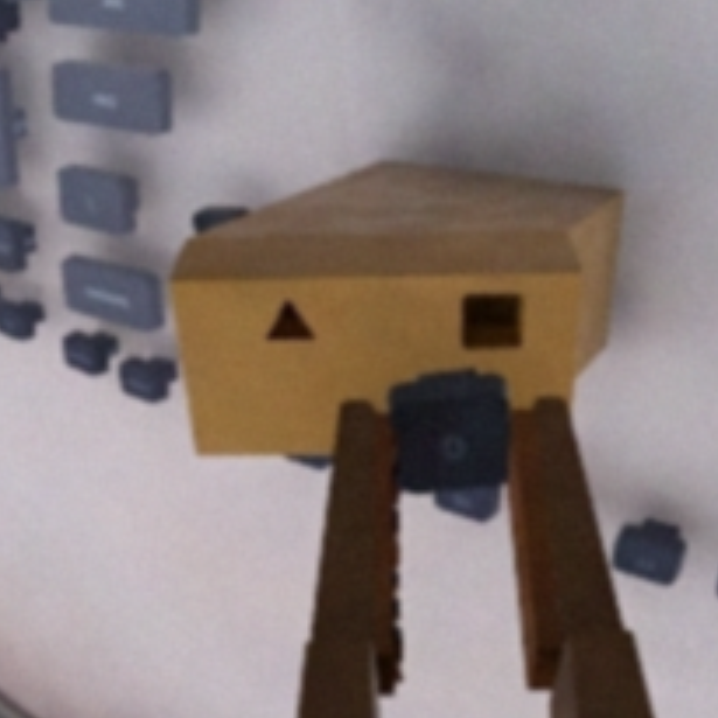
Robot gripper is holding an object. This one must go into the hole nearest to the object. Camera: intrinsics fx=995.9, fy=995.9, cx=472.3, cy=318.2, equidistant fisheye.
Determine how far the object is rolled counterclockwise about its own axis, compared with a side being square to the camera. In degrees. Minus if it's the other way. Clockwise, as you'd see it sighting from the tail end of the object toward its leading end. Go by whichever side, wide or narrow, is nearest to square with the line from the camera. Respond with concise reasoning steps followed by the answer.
Across its leading end, its midline runs from (418, 400) to (479, 393)
Square to the camera, that would run from (418, 399) to (479, 394)
So it's rolled about 2° counterclockwise
Answer: 2
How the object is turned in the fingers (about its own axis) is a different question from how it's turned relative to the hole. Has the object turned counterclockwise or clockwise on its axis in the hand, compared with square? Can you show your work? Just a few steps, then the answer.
Across its leading end, its midline runs from (418, 400) to (479, 393)
Square in the fingers, that would run from (418, 397) to (480, 396)
So it's rolled about 7° counterclockwise
Answer: counterclockwise
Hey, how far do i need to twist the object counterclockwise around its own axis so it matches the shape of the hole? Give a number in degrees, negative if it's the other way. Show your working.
Across its leading end, its midline runs from (418, 400) to (479, 393)
Matched to the hole, that would run from (418, 397) to (480, 396)
So it's rolled about 6° counterclockwise
Answer: -6
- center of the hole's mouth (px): (492, 321)
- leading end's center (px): (449, 396)
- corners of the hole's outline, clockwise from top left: (462, 295), (524, 293), (522, 347), (461, 349)
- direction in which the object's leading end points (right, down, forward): [-0.07, -0.49, 0.87]
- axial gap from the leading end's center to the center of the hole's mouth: 17.3 mm
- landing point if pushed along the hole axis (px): (443, 335)
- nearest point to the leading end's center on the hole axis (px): (503, 382)
